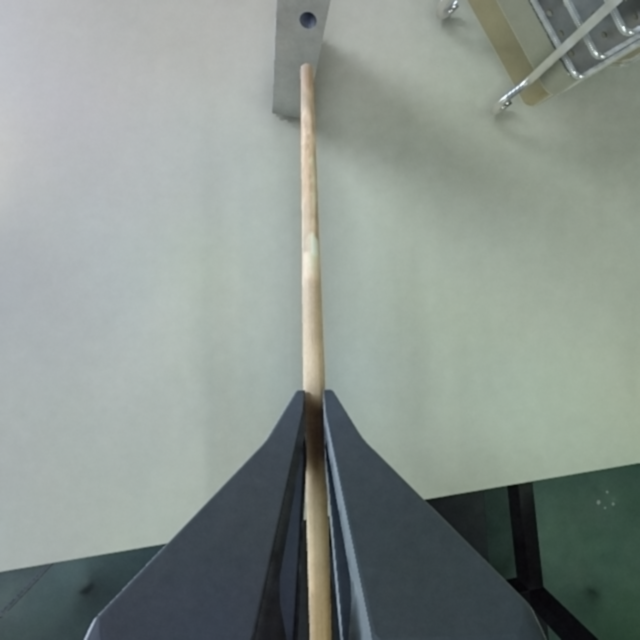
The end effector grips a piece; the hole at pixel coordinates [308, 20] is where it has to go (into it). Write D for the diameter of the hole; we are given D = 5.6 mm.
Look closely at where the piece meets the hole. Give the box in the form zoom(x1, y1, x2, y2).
zoom(230, 0, 430, 200)
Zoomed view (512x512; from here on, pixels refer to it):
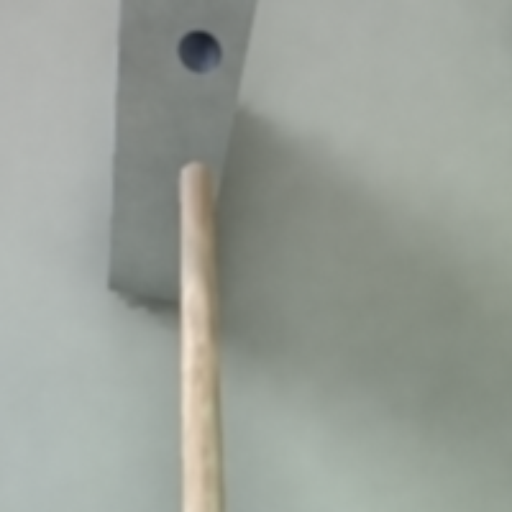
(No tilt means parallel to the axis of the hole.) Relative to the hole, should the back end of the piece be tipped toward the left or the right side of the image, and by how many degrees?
Toward the left side, 4 degrees
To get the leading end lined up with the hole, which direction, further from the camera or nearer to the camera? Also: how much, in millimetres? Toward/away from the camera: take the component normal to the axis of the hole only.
8.9 mm nearer
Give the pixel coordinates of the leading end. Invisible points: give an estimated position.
(196, 173)
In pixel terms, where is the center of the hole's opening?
(199, 52)
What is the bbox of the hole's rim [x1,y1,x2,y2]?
[177, 30, 221, 73]
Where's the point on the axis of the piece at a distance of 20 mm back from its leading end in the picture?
(200, 318)
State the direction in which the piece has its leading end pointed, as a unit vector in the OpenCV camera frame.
[-0.03, -1.00, 0.00]
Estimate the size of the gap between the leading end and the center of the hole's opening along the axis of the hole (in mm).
8.2
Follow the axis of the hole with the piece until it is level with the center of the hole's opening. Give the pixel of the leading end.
(198, 115)
